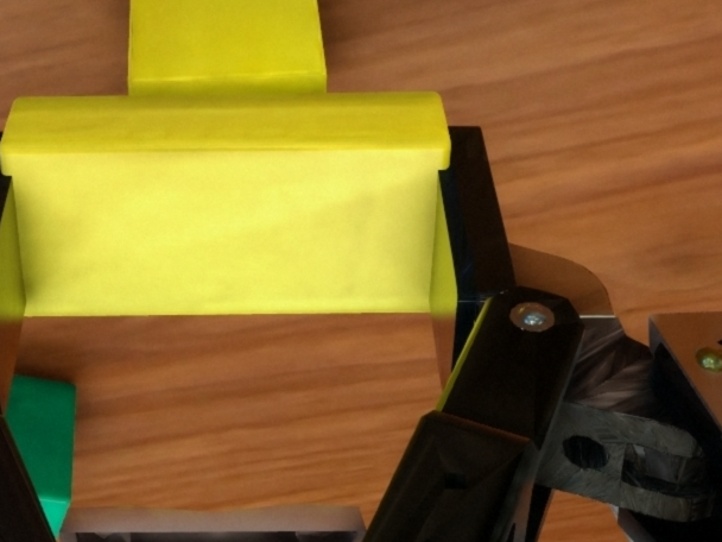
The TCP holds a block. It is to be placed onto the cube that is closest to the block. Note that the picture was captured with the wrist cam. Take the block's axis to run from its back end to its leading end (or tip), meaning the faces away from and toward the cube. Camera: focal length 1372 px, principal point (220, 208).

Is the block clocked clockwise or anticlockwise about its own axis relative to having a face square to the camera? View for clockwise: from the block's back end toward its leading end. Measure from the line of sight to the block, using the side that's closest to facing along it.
Anticlockwise
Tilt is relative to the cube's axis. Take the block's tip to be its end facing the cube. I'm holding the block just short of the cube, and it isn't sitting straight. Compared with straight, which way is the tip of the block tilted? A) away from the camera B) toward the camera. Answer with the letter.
A
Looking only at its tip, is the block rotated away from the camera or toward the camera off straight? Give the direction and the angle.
Away from the camera, 11°
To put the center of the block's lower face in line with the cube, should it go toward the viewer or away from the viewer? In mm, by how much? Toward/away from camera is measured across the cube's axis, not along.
0 mm
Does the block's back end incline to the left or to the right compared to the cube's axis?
Left
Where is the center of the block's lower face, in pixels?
(228, 178)
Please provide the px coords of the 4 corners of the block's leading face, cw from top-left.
(12, 93), (440, 87), (429, 257), (33, 261)
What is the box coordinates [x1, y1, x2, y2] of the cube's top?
[121, 69, 327, 225]
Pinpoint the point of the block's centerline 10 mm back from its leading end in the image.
(227, 215)
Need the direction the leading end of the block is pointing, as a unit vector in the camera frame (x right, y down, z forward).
[0.02, -0.54, 0.84]
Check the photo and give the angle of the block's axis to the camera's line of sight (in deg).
32
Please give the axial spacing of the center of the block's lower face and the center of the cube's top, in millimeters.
6
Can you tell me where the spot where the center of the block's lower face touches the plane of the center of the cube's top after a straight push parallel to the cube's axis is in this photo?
(226, 151)
